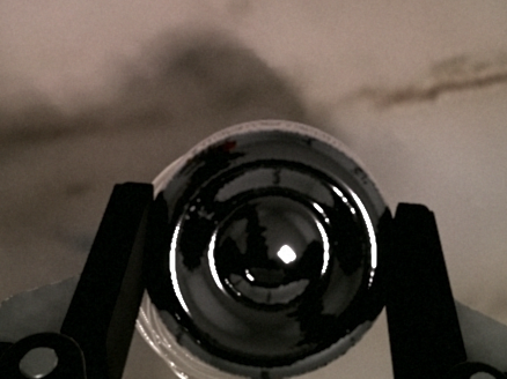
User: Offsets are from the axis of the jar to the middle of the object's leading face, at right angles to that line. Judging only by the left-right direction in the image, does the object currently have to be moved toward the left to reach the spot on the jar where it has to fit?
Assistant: Yes

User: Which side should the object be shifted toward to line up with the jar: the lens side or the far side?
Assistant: the far side

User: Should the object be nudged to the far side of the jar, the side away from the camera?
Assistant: Yes
